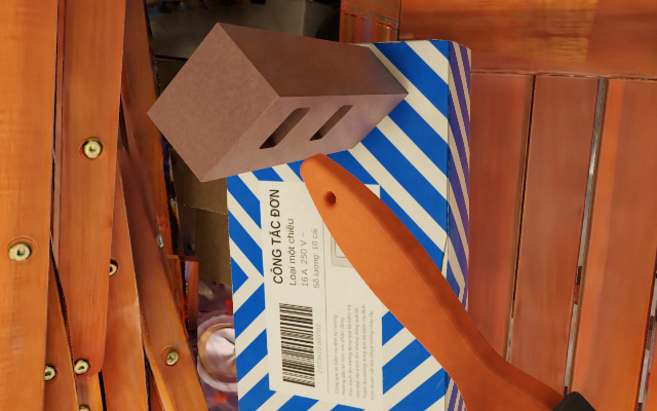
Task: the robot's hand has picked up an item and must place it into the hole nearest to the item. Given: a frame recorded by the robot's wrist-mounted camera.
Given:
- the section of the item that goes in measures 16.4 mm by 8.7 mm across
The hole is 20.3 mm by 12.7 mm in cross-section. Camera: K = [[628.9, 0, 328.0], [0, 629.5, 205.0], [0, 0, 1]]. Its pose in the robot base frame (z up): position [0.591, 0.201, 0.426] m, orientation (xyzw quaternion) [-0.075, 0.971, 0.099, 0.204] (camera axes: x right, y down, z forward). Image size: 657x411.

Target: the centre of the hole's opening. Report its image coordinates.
[285, 128]

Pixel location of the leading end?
[308, 159]

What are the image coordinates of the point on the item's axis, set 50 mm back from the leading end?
[403, 278]

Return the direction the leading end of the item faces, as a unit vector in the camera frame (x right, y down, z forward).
[-0.62, -0.77, 0.16]

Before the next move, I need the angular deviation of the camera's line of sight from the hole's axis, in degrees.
73°

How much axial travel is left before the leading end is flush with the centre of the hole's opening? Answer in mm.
14 mm

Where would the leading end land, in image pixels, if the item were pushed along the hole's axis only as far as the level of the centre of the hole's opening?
[282, 128]

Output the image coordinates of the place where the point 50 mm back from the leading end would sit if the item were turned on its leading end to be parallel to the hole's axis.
[405, 276]

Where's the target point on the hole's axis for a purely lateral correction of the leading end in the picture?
[310, 158]

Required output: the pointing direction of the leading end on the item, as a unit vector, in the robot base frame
[0.76, -0.65, -0.01]

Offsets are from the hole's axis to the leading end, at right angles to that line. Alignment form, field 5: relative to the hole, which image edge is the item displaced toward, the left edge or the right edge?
Left edge

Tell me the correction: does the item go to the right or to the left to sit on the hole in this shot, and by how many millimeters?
To the right, 1 millimeter

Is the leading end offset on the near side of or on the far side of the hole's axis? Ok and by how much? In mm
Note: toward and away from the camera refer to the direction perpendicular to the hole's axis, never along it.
Near side, 2 mm

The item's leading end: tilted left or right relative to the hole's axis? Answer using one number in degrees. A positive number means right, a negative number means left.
+1

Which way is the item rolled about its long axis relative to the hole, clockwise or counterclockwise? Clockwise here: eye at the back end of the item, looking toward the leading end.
Counterclockwise

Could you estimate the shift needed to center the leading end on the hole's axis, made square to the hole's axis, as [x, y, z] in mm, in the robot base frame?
[0.0, 0.0, -1.8]
